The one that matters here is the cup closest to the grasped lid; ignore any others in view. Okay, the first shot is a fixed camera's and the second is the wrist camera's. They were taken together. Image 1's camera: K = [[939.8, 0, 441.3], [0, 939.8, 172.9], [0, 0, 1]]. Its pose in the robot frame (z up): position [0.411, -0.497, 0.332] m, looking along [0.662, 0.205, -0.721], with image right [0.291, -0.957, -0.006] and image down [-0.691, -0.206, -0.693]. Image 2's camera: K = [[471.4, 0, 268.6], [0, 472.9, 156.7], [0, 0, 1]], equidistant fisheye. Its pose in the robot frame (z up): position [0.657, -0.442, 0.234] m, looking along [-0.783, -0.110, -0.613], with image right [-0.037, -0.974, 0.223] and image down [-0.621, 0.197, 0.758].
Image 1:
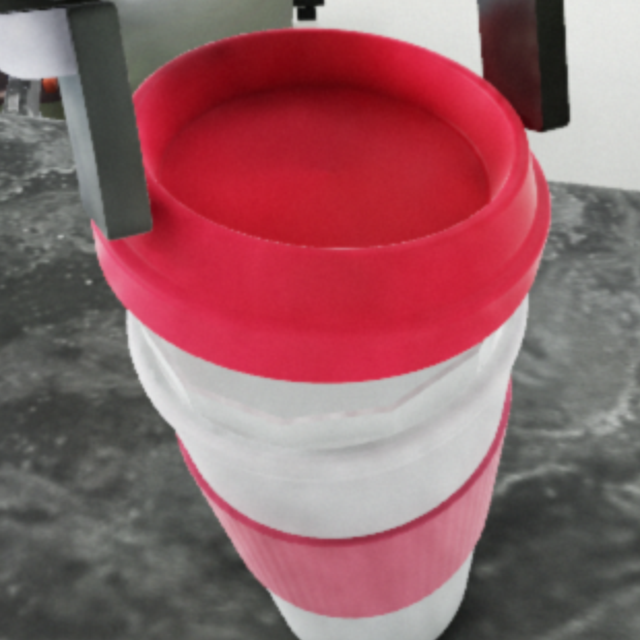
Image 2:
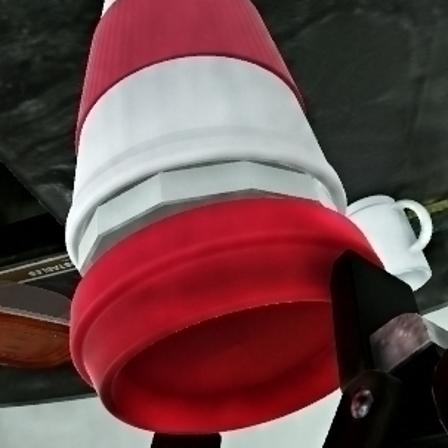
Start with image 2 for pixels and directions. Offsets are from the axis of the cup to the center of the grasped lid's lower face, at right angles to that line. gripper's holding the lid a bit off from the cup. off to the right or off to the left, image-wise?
to the right

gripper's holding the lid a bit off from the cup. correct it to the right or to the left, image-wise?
to the left

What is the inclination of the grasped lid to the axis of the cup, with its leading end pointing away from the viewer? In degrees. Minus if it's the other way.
12

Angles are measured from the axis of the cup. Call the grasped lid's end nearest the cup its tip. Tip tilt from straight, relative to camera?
12° away from the camera.

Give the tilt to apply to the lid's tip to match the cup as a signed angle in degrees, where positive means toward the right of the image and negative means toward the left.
+4°

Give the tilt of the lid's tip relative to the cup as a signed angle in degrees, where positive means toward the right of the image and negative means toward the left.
-4°
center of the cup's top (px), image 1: (325, 257)
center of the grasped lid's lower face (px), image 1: (325, 215)
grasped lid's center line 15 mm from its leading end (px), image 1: (329, 156)
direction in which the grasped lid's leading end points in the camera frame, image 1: [-0.12, 0.80, 0.59]
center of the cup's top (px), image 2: (215, 269)
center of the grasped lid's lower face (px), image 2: (228, 312)
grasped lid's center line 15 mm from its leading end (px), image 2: (241, 356)
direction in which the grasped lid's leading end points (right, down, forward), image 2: [-0.28, -0.60, 0.74]
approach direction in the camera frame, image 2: [-0.22, -0.76, 0.61]
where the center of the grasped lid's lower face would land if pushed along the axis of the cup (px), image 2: (219, 268)
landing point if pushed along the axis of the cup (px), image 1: (331, 259)
